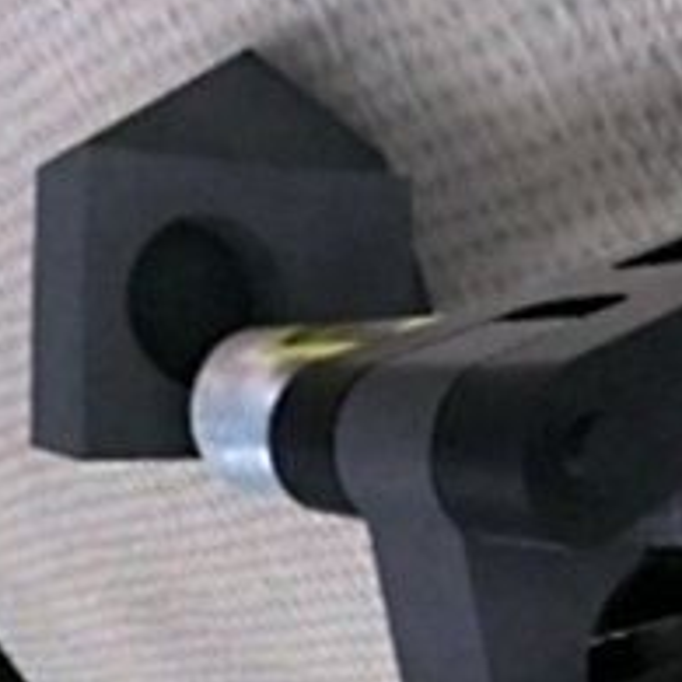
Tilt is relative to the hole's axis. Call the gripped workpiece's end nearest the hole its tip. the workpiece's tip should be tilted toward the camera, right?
no
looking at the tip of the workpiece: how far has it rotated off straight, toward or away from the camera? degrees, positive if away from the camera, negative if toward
-10°
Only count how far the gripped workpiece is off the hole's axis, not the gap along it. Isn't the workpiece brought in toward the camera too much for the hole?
No
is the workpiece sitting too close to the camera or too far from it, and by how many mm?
too far from the camera, 9.5 mm
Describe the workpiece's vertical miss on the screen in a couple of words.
Too far down
